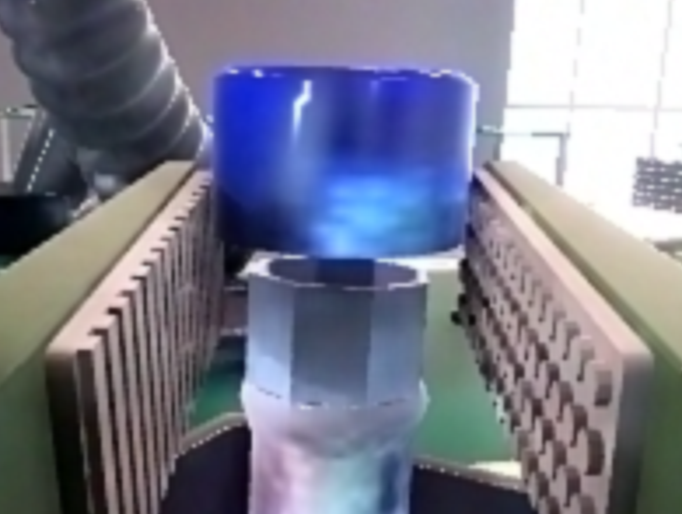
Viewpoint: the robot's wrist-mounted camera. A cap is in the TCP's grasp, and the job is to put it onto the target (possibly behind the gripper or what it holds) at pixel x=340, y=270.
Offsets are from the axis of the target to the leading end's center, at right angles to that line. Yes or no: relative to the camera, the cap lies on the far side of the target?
No

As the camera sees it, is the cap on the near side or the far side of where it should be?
the near side

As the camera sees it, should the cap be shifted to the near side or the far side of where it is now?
the far side
